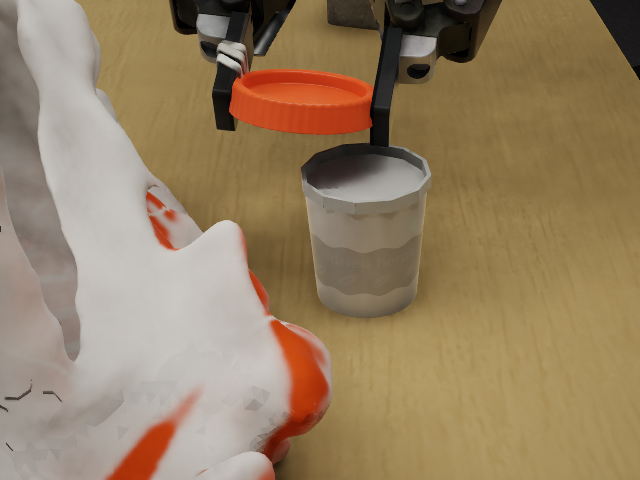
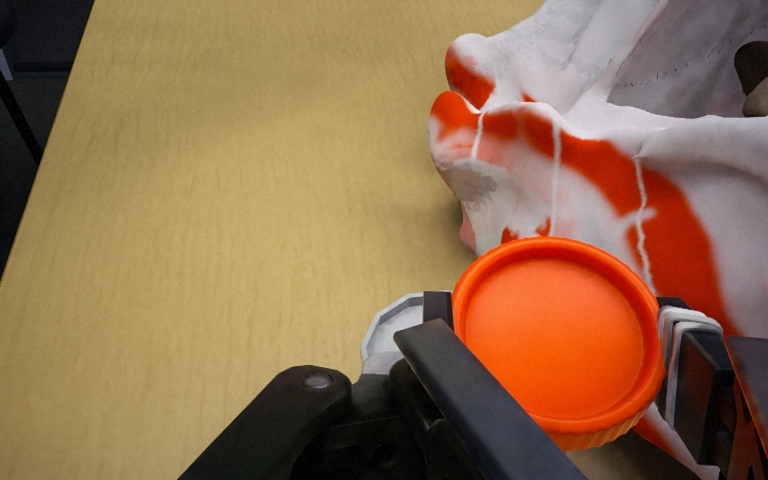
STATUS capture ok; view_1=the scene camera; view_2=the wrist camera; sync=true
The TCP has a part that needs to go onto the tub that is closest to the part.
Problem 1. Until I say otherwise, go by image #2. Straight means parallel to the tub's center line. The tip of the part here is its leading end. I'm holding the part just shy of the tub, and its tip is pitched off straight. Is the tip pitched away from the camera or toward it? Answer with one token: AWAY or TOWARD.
AWAY
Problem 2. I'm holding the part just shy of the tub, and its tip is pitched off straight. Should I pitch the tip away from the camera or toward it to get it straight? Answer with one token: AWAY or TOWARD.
TOWARD
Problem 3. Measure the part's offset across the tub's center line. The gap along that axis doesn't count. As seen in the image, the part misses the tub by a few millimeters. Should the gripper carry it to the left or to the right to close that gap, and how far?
To the left, 23.6 mm
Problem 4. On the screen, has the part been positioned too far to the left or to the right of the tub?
It has been positioned too far to the right.
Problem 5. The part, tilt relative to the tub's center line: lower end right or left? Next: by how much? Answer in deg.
Right, 1°
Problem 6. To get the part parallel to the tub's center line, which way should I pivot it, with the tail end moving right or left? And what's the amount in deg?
Right, 1°
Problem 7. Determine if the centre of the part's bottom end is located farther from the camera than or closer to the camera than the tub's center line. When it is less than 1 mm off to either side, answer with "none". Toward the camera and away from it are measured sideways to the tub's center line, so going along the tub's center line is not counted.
none
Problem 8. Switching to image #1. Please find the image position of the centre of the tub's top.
(365, 171)
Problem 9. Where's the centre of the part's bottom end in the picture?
(302, 114)
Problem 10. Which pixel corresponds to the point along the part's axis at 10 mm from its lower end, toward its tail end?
(305, 86)
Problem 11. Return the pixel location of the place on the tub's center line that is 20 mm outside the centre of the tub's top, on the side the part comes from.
(364, 118)
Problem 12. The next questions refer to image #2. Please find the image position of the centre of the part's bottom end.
(549, 344)
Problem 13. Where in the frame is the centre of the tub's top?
(446, 354)
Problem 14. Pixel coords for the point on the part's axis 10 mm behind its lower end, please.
(556, 325)
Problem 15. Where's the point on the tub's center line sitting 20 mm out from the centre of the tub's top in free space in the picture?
(457, 306)
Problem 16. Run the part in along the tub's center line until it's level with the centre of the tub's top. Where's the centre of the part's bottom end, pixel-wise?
(533, 385)
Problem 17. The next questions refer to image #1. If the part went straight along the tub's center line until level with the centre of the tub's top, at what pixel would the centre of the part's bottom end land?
(304, 158)
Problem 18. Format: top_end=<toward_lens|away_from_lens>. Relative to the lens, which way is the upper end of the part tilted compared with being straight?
top_end=away_from_lens
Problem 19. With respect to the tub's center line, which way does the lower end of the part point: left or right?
Left
